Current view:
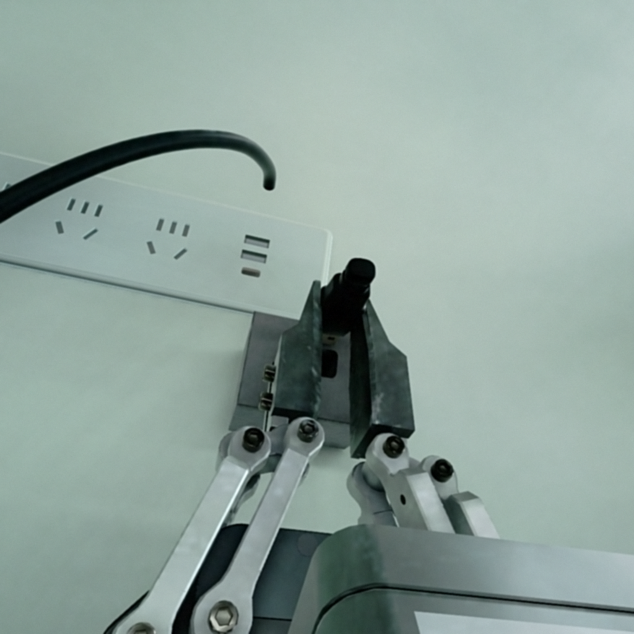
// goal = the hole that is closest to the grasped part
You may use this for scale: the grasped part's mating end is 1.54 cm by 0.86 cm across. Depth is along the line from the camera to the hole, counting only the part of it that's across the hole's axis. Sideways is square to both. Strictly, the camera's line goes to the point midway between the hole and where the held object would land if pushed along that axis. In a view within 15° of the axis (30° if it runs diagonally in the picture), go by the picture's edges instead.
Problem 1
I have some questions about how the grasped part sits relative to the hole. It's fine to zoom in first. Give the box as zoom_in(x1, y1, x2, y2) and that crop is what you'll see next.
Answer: zoom_in(230, 260, 390, 420)
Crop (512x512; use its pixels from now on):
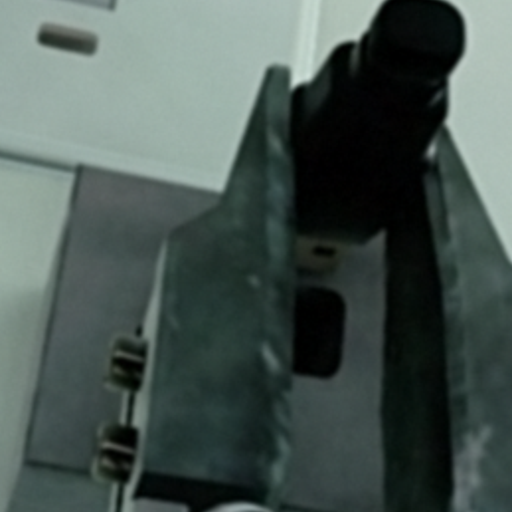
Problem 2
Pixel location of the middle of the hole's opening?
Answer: [270, 322]
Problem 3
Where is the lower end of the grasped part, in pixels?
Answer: [289, 249]
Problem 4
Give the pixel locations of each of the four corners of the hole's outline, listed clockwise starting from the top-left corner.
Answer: [201, 264], [347, 292], [339, 381], [189, 353]
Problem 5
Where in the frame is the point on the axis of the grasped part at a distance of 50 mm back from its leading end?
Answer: [412, 45]
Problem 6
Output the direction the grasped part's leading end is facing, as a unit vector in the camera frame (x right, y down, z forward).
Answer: [-0.23, 0.42, 0.88]
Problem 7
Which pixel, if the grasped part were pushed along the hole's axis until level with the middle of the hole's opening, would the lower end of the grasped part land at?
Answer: [289, 249]
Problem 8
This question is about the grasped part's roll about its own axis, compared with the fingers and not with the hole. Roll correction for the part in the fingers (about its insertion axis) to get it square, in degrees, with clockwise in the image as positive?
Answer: 2°
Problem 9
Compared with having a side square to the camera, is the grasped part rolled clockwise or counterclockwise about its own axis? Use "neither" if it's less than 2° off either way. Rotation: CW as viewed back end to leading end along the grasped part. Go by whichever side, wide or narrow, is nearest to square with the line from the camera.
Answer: counterclockwise
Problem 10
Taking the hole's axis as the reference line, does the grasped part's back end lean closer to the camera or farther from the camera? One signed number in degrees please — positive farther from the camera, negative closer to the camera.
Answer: 0
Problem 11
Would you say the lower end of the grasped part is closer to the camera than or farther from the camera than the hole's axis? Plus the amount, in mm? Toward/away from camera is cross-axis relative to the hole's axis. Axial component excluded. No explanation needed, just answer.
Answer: farther, 9.7 mm
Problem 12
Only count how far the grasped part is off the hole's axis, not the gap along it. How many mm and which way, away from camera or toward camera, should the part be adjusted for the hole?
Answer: 9.7 mm toward the camera.
